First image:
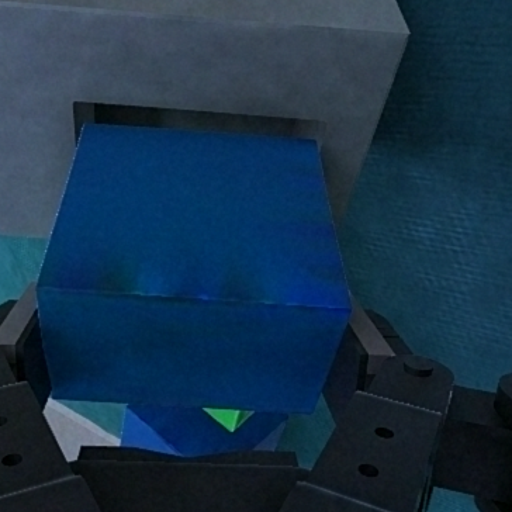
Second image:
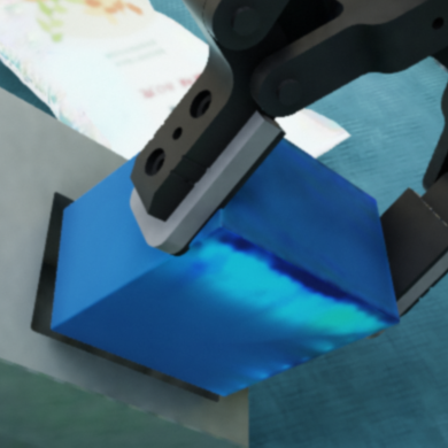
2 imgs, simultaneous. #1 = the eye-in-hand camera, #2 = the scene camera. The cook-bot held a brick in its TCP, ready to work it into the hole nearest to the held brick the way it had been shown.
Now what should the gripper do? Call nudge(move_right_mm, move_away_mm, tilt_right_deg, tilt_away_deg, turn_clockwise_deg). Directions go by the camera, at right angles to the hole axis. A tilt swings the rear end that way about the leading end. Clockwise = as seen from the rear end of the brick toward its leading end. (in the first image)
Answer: nudge(-0.3, -2.6, 0, 4, 0)
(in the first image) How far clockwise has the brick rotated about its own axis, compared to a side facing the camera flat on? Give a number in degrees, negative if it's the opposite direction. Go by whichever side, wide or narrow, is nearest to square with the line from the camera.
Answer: +3.6
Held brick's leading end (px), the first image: x=195, y=187
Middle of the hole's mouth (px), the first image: x=194, y=174
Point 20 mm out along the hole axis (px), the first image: x=193, y=221
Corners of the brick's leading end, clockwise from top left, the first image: x=83, y=121, x=317, y=138, x=291, y=243, x=89, y=229
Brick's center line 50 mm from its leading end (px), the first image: x=192, y=316
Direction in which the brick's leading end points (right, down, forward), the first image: [0.03, -0.69, 0.72]
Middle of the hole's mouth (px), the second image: x=138, y=299
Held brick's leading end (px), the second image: x=145, y=305
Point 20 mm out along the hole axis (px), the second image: x=184, y=277
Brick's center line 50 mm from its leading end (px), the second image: x=274, y=234
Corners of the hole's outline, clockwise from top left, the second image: x=54, y=190, x=222, y=275, x=219, y=403, x=30, y=329
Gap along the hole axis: 0.003 m
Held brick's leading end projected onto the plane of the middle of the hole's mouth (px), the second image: x=139, y=307
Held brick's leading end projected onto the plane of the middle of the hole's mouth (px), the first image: x=195, y=181
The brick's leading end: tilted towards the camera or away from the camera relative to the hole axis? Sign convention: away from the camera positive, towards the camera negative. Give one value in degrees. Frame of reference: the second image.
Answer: -2.5
